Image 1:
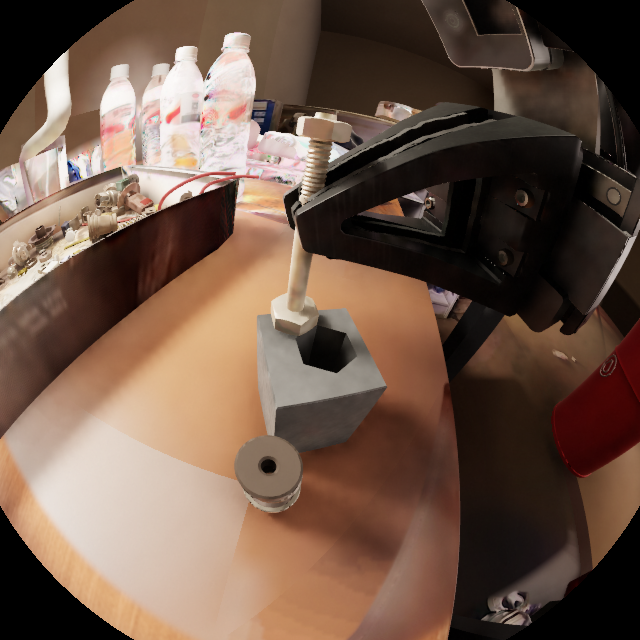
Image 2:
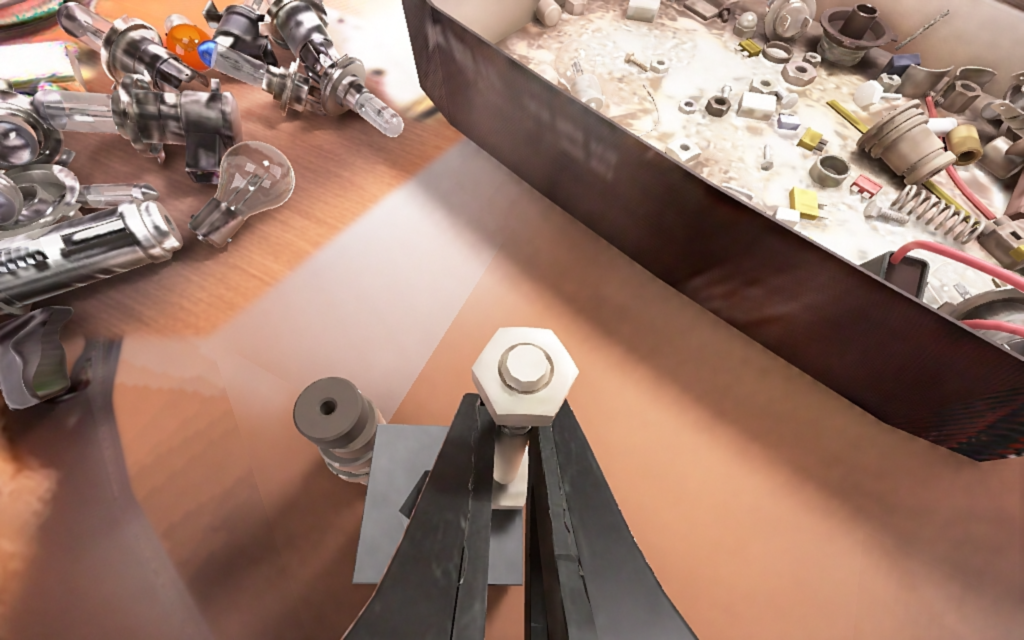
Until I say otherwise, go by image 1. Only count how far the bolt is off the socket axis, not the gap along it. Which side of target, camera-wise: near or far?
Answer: Far.
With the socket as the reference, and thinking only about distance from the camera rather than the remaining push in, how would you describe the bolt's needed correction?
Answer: Closer to the camera
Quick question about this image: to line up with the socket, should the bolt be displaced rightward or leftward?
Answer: It should be displaced rightward.
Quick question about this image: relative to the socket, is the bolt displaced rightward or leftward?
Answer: It's displaced leftward.
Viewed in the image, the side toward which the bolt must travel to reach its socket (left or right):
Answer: Right
